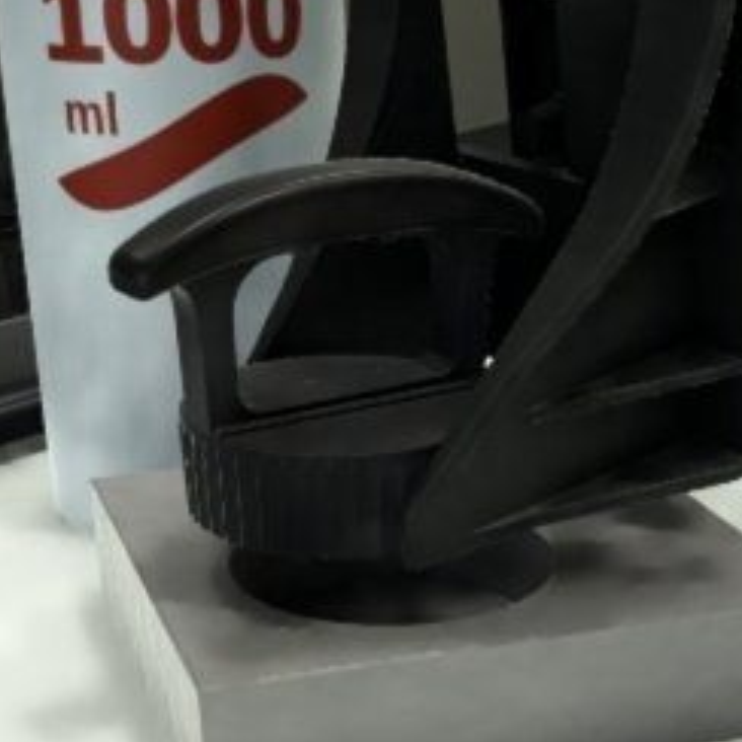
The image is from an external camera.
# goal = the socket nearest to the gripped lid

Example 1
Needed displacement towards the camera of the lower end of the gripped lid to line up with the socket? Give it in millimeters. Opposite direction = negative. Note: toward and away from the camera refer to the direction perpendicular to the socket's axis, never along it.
-2.2
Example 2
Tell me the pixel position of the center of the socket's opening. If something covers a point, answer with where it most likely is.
[392, 557]
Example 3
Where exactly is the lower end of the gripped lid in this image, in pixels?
[343, 499]
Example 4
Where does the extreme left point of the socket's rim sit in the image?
[228, 560]
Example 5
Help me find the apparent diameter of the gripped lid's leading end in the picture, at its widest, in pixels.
310 px
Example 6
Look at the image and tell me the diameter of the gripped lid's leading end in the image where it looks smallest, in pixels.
113 px
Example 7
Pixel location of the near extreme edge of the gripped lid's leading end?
[343, 560]
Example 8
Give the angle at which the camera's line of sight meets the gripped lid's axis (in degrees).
69°
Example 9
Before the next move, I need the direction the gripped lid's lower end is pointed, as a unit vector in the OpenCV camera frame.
[0.00, 0.86, 0.52]
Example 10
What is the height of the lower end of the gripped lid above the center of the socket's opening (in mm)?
14.8 mm
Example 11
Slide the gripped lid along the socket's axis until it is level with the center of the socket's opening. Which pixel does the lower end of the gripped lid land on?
[345, 562]
